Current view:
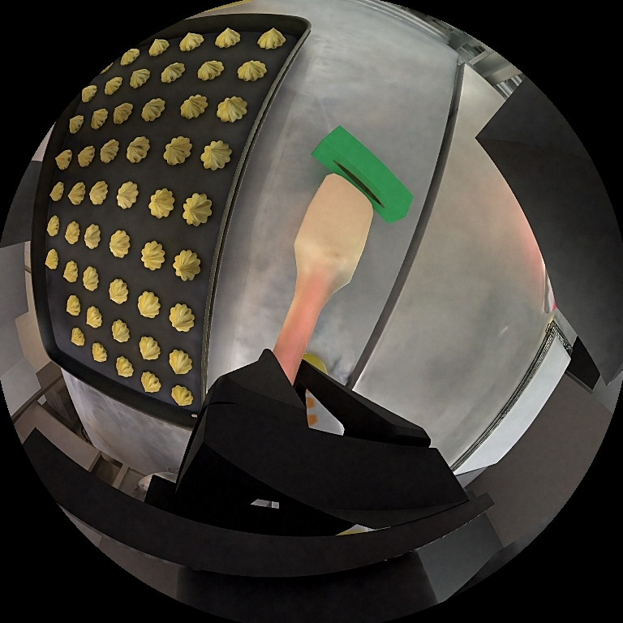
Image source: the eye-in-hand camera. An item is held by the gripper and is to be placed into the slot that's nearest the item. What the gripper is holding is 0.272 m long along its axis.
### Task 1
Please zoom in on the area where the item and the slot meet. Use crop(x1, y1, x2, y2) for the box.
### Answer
crop(160, 120, 500, 460)
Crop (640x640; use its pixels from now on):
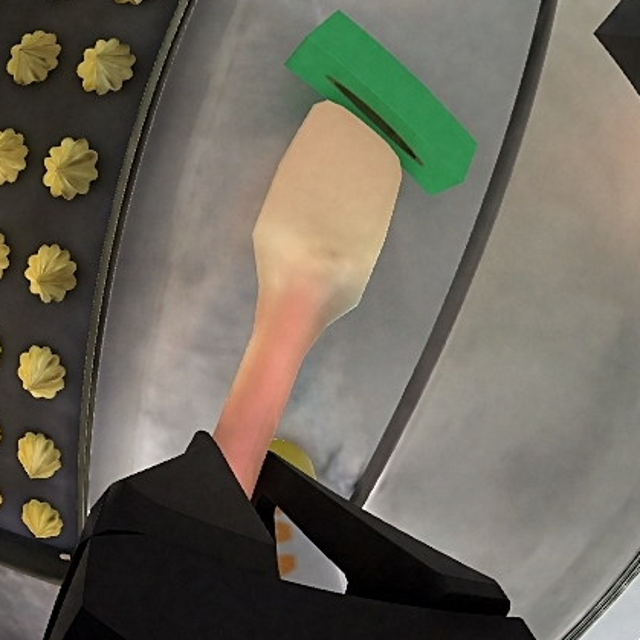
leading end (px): (366, 125)
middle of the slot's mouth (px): (377, 120)
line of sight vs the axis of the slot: 41 deg
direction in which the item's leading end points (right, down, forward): [0.33, -0.88, 0.34]
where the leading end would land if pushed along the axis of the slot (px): (369, 121)

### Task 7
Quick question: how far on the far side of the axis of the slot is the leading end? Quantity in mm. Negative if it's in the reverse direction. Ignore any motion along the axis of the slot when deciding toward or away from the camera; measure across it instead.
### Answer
3.0

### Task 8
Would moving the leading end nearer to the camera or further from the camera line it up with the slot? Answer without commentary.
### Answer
nearer

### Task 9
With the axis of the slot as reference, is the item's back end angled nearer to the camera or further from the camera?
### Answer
nearer

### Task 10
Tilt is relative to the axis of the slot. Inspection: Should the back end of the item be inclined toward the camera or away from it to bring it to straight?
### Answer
The back end should be inclined 7° away from the camera.
